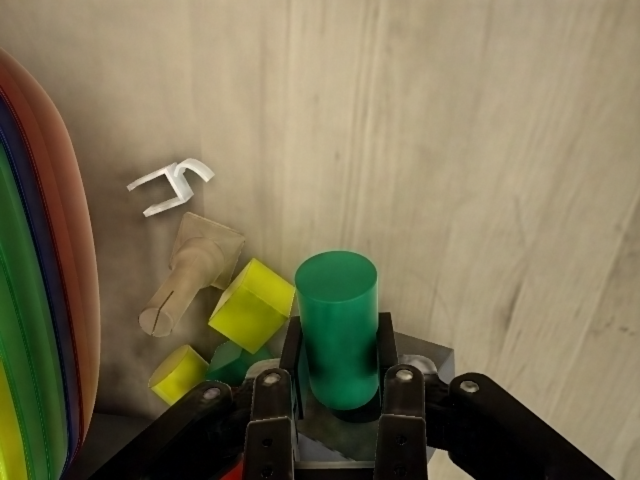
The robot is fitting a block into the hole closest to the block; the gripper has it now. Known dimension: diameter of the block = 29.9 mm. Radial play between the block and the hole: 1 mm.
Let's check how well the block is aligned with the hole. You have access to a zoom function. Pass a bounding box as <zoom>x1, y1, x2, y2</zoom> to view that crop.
<zoom>230, 230, 480, 480</zoom>
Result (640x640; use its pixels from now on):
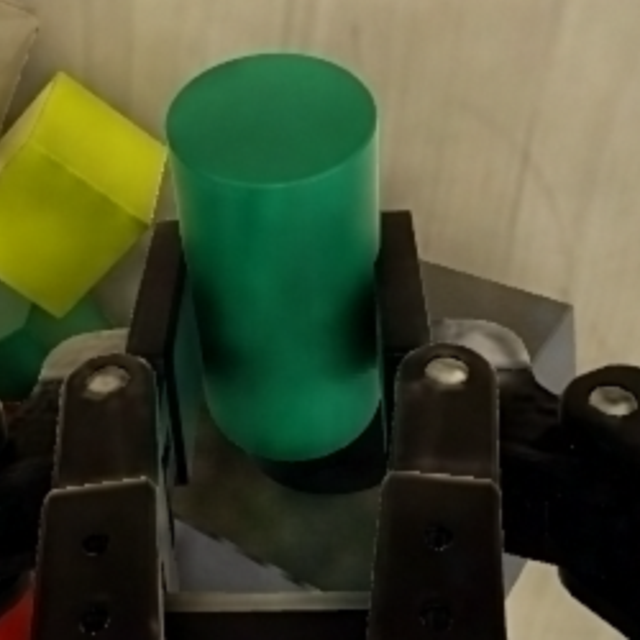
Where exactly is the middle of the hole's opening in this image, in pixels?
[334, 419]
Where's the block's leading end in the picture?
[293, 384]
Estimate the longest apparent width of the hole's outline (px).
190 px
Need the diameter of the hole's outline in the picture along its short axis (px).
139 px
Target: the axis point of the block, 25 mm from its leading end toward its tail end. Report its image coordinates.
[284, 282]
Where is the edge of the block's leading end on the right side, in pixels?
[380, 375]
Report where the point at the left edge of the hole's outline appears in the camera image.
[241, 432]
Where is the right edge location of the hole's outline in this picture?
[428, 405]
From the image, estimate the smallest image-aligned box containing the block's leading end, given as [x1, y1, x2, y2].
[206, 316, 381, 463]
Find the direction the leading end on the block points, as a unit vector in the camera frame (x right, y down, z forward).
[0.09, 0.83, 0.56]
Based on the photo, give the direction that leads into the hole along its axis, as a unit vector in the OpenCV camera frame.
[0.15, 0.91, 0.40]
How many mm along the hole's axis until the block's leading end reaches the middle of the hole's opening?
4.4 mm
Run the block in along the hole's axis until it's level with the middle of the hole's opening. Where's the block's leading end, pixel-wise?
[296, 404]
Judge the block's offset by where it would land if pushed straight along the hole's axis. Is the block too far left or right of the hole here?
left
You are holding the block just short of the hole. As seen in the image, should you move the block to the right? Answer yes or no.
Yes
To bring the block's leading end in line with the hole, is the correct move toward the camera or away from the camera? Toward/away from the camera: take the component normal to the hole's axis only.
toward
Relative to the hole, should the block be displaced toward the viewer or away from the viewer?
Toward the viewer
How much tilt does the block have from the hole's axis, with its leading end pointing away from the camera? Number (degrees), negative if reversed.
11
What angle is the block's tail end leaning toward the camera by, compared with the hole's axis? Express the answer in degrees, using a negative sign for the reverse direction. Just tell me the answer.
11
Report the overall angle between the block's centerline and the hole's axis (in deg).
11°
